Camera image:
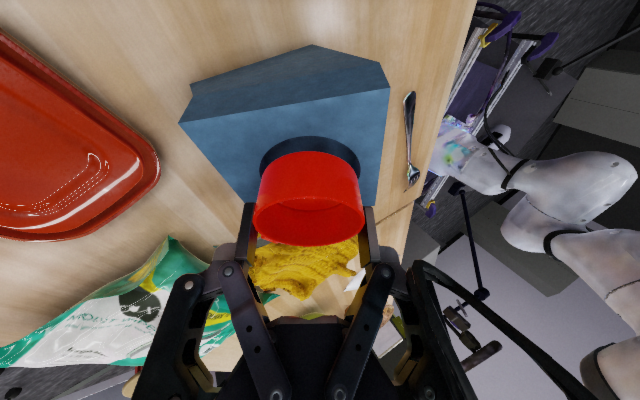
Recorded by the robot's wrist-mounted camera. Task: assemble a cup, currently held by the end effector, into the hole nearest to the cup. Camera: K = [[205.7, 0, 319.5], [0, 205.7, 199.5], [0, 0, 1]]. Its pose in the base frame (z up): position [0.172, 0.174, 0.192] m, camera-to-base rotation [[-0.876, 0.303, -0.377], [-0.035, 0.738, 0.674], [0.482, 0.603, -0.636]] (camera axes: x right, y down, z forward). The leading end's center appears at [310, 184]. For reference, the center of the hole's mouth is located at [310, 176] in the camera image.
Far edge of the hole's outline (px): [311, 203]
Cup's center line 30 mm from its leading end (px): [309, 219]
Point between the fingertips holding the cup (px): [309, 201]
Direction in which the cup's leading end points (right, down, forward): [-0.02, -0.84, 0.55]
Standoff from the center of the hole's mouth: 4 mm
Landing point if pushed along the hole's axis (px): [310, 180]
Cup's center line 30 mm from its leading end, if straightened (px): [310, 219]

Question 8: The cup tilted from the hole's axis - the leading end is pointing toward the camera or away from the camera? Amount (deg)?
Toward, 1°

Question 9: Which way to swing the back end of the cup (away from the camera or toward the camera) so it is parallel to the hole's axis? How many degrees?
Toward, 1°

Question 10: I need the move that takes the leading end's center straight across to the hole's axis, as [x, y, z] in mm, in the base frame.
[0.0, -3.9, 1.0]

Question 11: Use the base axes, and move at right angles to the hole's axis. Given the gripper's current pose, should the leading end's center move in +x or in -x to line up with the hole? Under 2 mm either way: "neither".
neither

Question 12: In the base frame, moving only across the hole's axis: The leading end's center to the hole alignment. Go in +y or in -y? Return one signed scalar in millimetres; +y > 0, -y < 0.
-4

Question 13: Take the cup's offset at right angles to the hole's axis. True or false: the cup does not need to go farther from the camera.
True

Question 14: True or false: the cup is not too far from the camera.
False
